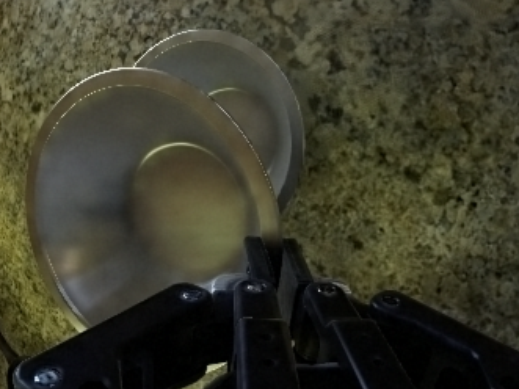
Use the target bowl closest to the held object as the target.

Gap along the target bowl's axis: 47 mm
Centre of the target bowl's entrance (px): (194, 141)

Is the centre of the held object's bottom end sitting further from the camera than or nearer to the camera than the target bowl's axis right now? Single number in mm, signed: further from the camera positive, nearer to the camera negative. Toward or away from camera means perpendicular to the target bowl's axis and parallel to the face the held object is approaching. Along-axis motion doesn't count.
-16
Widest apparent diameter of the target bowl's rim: 201 px
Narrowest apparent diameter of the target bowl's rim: 172 px
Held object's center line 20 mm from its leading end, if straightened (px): (163, 218)
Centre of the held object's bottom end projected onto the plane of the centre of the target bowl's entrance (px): (227, 197)
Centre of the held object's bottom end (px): (185, 211)
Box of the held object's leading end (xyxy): [129, 138, 252, 279]
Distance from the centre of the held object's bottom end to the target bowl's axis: 41 mm
